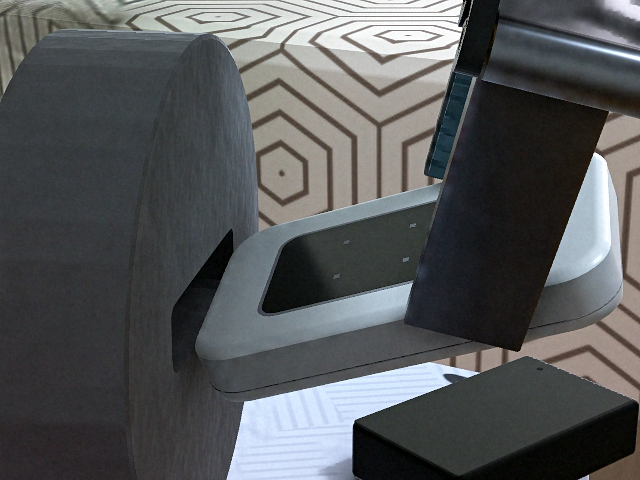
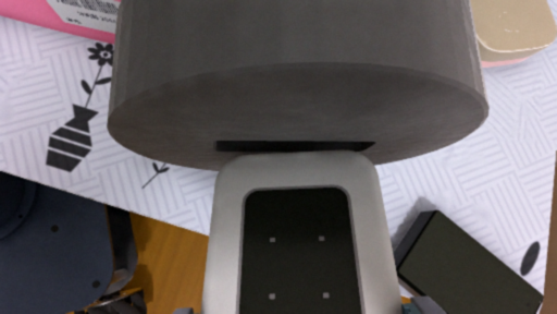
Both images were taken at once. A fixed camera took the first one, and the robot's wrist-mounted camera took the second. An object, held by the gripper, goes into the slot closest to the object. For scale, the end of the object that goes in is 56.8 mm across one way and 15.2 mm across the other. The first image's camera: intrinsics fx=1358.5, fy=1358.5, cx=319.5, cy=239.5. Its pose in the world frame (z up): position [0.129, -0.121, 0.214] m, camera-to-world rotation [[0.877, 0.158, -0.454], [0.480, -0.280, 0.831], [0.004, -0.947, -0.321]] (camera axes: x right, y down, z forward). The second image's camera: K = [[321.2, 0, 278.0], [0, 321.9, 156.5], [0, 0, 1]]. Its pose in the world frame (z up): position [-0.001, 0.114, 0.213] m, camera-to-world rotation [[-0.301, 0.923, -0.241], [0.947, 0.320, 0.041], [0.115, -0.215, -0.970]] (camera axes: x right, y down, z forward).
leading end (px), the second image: (294, 159)
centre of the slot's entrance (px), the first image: (205, 296)
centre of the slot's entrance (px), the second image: (293, 146)
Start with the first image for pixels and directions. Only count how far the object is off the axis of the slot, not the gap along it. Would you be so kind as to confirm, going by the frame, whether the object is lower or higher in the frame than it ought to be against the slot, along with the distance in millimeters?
Lower, 4.7 mm
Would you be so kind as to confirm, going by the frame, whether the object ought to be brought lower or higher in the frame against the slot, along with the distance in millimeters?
Higher, 4.7 mm
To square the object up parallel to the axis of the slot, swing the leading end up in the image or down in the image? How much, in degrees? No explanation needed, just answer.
up, 16.2°
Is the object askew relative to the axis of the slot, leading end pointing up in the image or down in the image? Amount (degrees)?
down, 16.2°
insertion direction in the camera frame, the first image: [-0.99, -0.06, 0.16]
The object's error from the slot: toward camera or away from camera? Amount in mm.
Away from camera, 3.3 mm.
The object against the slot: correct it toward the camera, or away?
toward the camera
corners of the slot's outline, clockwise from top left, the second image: (210, 140), (379, 141), (362, 152), (214, 151)
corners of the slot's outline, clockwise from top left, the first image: (233, 224), (234, 285), (173, 379), (170, 309)
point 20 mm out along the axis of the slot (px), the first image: (290, 301)
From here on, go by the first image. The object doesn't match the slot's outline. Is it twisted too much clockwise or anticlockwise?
anticlockwise
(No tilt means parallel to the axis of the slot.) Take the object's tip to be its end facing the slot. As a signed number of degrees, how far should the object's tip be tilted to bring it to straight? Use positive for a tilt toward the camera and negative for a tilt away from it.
+10.6°
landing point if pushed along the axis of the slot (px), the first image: (207, 316)
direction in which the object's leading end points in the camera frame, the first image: [-0.92, 0.23, 0.31]
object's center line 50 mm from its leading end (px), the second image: (299, 304)
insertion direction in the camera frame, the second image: [-0.03, -0.98, 0.21]
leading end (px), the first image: (222, 317)
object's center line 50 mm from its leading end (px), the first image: (425, 268)
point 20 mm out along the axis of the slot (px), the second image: (295, 202)
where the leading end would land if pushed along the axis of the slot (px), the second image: (294, 150)
